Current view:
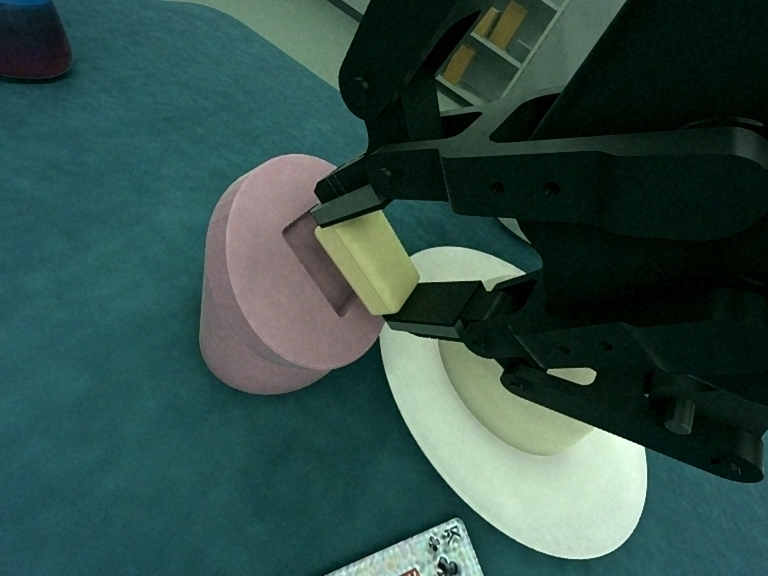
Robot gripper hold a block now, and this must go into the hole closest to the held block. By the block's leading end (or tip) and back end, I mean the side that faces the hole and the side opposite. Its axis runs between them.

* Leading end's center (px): [358, 260]
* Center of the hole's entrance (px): [330, 261]
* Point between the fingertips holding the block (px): [375, 258]
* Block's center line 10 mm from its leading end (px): [375, 255]
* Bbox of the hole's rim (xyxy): [279, 199, 369, 321]
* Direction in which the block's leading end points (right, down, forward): [-0.73, 0.13, 0.67]
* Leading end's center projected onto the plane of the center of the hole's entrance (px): [333, 265]

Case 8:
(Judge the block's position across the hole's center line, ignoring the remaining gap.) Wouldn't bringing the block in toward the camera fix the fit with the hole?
Yes

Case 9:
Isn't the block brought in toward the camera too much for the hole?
No

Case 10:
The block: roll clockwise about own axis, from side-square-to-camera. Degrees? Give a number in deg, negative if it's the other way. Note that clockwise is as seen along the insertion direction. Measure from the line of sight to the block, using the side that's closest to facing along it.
-25.8

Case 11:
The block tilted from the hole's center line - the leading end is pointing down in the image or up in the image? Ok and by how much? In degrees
1.7° down

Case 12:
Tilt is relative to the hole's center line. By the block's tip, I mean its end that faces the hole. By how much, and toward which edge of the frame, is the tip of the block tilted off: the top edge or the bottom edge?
1.7° toward the bottom edge

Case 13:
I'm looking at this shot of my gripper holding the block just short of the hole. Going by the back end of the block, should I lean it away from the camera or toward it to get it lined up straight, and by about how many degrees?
Away from the camera, 4.3°

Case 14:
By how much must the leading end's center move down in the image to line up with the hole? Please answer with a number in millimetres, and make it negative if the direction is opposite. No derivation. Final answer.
-2

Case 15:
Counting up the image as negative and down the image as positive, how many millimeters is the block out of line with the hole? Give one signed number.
+2 mm
